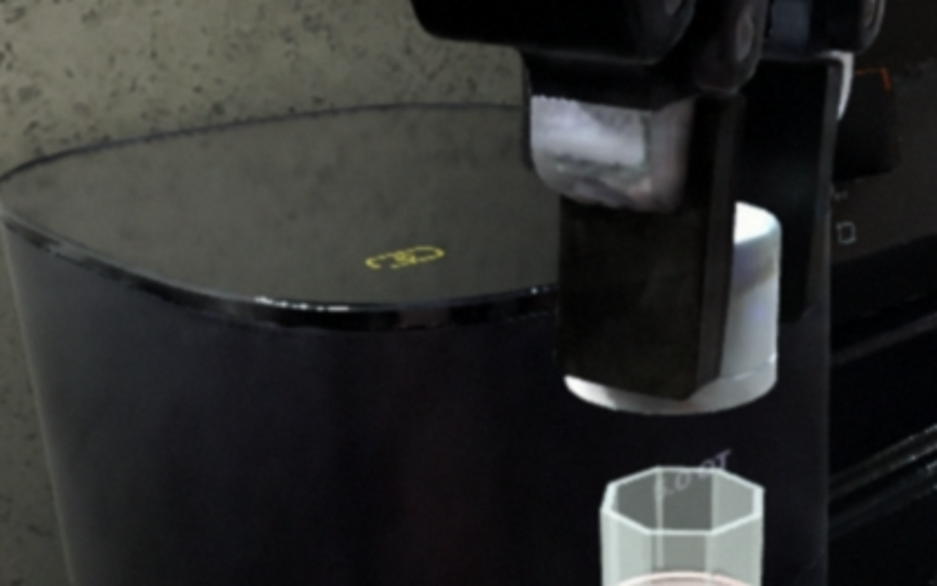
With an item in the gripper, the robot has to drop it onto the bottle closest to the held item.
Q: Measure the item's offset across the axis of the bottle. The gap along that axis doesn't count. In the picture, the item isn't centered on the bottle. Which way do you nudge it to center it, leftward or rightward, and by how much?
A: Rightward, 2.0 mm

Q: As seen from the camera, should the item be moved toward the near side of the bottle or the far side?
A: near
